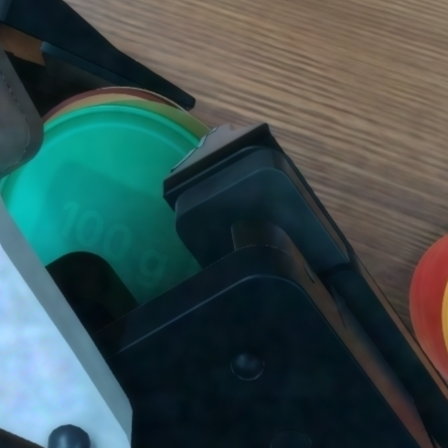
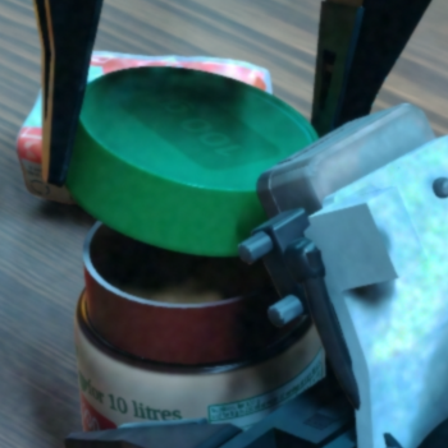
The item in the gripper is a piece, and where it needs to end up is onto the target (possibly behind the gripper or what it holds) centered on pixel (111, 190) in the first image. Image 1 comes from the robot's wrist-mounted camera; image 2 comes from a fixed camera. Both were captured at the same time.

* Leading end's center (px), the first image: (132, 225)
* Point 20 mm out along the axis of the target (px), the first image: (104, 189)
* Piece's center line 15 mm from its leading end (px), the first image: (116, 236)
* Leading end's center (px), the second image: (185, 190)
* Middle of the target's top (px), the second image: (193, 244)
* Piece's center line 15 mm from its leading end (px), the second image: (196, 141)
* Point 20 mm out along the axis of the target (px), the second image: (189, 179)
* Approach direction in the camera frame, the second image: [0.06, 0.85, 0.53]
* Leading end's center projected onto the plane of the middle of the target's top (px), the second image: (186, 221)
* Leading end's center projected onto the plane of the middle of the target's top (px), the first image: (135, 224)
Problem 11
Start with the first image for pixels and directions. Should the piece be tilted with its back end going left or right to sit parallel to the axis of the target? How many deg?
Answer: Right, 12°
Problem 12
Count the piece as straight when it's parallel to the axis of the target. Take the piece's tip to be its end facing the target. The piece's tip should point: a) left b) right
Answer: a
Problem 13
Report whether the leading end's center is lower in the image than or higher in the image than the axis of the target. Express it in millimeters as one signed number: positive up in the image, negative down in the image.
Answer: -9.4
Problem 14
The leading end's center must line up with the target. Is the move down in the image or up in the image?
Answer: Up
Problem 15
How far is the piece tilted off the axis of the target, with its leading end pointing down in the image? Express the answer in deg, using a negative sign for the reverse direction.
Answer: -9
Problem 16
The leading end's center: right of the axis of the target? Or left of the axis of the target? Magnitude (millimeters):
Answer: Right, 6.8 mm
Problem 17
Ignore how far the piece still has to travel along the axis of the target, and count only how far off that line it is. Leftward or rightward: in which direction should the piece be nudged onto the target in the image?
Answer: Leftward
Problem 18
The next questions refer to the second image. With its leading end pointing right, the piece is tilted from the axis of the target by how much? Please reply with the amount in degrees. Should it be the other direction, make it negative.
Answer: -15
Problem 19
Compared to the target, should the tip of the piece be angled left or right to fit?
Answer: Right.
